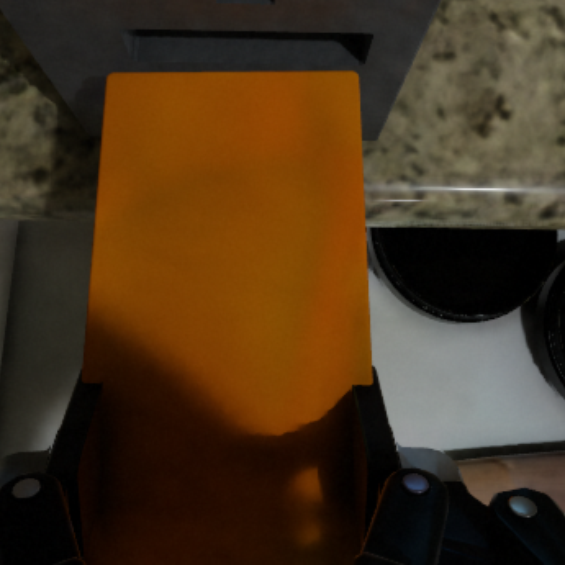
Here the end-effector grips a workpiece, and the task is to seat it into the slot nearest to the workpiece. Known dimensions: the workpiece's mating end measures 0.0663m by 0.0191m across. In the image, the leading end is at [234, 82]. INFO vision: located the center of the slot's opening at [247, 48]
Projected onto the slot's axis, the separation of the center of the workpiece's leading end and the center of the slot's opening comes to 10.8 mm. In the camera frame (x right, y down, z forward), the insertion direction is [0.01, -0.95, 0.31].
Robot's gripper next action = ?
Move the workpiece 3.3 mm right and 0.8 mm away from the camera. Then slide it straight in.
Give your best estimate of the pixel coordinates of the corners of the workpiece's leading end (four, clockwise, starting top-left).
[107, 68], [358, 69], [350, 94], [120, 94]
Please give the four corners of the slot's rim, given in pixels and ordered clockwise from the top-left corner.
[118, 28], [374, 33], [364, 65], [132, 61]
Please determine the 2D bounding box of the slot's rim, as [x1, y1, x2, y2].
[118, 28, 374, 65]
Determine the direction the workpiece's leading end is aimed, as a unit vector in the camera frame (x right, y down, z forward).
[-0.01, -0.96, 0.29]
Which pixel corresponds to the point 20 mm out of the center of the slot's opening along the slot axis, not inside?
[245, 115]
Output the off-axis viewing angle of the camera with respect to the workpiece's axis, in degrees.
68.4°
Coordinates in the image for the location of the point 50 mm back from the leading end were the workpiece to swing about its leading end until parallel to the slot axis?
[228, 266]
